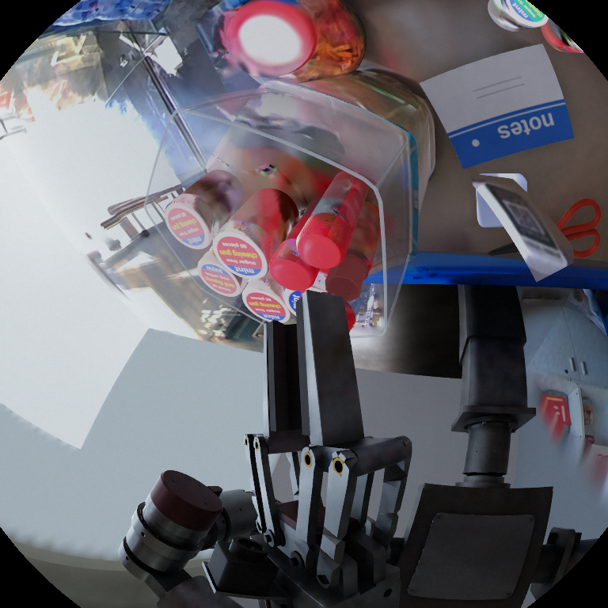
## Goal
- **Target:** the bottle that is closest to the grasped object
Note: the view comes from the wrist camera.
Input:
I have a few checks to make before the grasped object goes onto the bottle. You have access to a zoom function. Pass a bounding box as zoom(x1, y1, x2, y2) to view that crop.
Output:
zoom(280, 260, 380, 360)
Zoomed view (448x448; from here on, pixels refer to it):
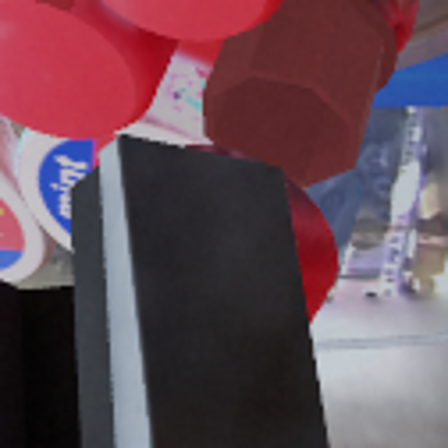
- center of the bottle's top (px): [279, 130]
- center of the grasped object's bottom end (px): [236, 231]
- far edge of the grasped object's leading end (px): [212, 294]
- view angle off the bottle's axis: 49.8°
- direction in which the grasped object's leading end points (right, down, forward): [0.50, -0.61, 0.61]
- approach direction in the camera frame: [0.34, -0.76, 0.56]
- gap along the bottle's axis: 17.1 mm
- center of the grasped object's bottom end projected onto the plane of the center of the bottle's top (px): [270, 137]
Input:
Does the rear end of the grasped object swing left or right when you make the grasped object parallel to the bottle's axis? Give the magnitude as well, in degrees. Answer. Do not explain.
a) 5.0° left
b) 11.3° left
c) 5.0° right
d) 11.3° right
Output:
d
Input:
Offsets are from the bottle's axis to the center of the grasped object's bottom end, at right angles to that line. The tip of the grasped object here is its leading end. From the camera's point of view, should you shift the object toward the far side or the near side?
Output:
The near side
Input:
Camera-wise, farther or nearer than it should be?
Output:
Farther
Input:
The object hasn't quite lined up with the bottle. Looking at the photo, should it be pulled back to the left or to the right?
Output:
It should be pulled back to the right.
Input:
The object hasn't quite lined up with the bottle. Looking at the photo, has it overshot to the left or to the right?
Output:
It has overshot to the left.
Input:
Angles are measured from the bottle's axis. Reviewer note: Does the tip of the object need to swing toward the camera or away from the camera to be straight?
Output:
The tip needs to swing 6.6° toward the camera.
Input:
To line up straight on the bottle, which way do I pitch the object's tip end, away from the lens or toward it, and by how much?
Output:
Toward the lens, 6.6°
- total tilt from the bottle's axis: 13.1°
